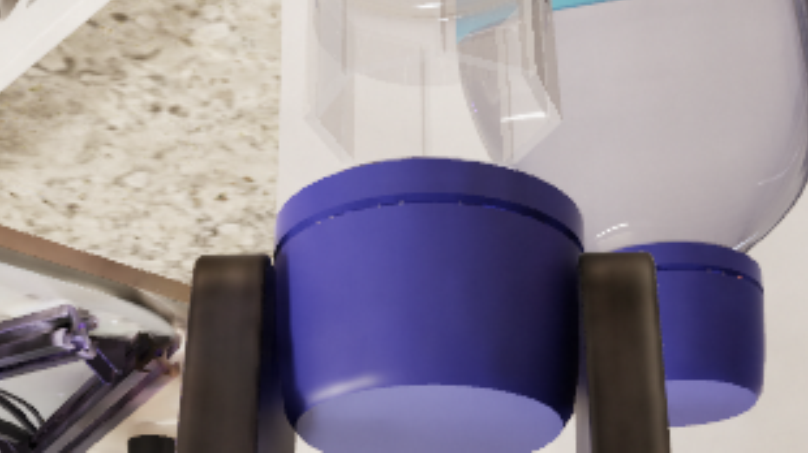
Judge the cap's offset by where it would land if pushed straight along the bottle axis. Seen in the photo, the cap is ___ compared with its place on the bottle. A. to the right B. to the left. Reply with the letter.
B
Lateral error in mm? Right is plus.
-0.7 mm
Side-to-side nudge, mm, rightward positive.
0.7 mm
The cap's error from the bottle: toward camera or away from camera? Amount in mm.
Away from camera, 7.6 mm.
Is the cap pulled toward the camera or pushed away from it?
pushed
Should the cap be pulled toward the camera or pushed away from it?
pulled
